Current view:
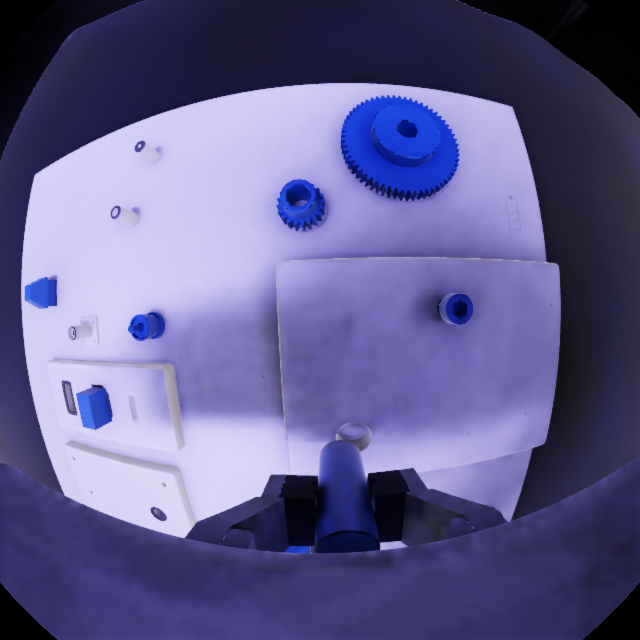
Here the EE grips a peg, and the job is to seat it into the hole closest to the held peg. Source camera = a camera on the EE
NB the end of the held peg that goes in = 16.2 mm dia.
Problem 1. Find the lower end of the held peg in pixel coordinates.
(340, 457)
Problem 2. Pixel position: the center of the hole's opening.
(353, 437)
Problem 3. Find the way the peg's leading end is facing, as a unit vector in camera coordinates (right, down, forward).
[0.03, -0.05, 1.00]
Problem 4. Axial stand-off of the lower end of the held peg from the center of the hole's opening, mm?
22.6 mm
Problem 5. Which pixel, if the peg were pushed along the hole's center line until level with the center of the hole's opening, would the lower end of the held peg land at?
(338, 432)
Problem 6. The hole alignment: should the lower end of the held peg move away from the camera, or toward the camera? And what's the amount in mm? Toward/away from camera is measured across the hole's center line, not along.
Away, 3.8 mm
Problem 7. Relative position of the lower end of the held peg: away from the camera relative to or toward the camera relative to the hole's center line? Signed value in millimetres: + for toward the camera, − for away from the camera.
3.8
